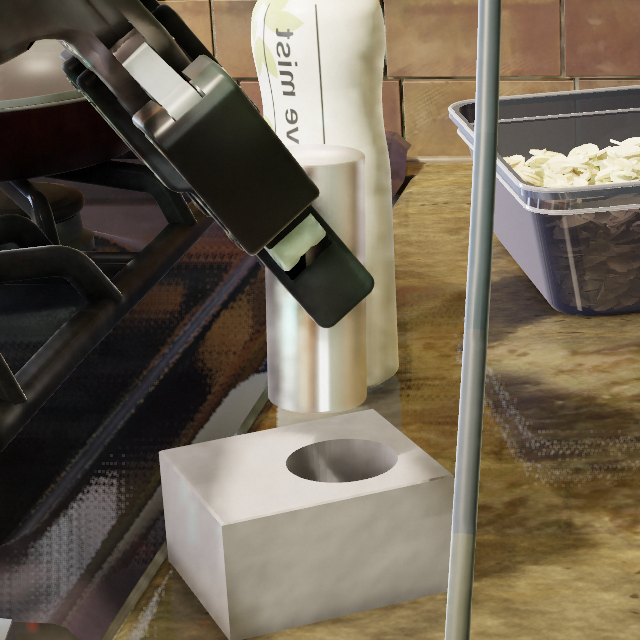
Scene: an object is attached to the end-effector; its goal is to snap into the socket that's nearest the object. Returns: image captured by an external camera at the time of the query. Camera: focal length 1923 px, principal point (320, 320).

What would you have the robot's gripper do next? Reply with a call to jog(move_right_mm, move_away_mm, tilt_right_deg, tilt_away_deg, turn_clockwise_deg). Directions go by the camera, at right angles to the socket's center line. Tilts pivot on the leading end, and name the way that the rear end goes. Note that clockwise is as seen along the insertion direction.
jog(6.6, -2.1, -3, -2, 0)
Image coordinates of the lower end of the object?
(317, 397)
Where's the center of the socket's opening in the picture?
(341, 460)
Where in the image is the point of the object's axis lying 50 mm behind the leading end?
(317, 245)
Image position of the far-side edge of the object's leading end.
(316, 381)
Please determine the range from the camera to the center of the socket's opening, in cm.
61.8 cm
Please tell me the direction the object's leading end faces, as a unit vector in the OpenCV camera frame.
[0.00, 0.96, 0.29]
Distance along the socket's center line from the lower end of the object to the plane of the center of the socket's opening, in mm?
21.1 mm
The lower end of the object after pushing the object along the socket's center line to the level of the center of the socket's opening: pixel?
(321, 458)
